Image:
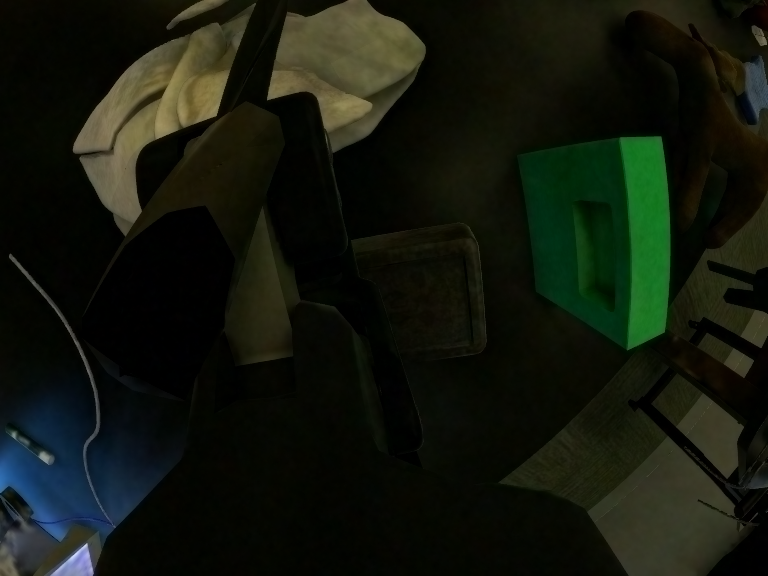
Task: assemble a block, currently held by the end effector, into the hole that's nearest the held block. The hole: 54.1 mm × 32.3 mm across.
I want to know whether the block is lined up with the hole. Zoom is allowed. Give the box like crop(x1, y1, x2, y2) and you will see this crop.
crop(330, 20, 760, 450)
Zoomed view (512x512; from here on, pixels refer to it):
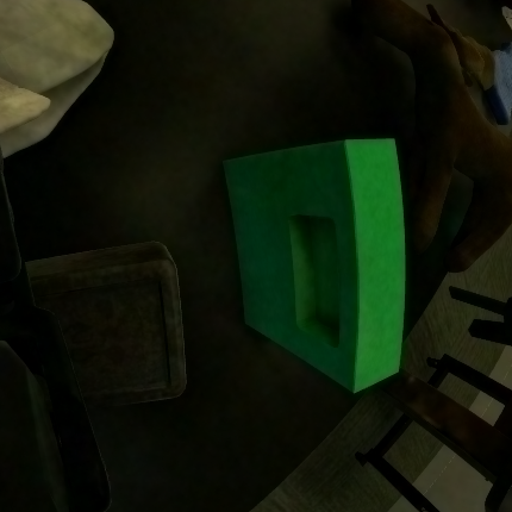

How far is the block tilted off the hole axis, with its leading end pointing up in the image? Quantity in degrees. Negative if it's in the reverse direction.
-6

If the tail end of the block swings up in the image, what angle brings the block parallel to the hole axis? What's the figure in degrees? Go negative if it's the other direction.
-6

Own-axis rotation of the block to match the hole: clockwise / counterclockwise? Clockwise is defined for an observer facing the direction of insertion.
Counterclockwise

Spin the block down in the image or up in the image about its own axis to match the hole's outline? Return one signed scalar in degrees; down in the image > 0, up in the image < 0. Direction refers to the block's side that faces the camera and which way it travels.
-5

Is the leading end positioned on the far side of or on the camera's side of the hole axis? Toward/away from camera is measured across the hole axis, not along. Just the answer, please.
Camera's side

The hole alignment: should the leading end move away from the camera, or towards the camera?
Away

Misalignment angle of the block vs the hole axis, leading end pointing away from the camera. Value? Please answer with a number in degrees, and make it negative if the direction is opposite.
-10

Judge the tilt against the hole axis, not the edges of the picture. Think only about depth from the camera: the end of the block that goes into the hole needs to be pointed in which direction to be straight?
Away from the camera

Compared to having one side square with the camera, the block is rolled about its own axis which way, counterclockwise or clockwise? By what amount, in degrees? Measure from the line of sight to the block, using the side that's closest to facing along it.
24 deg clockwise

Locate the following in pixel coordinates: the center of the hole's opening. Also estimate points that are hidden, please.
[314, 279]

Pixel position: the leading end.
[179, 315]

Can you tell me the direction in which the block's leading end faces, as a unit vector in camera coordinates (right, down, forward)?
[0.97, -0.14, -0.18]

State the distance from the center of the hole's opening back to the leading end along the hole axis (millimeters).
66

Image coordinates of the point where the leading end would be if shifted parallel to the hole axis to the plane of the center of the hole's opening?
[322, 277]
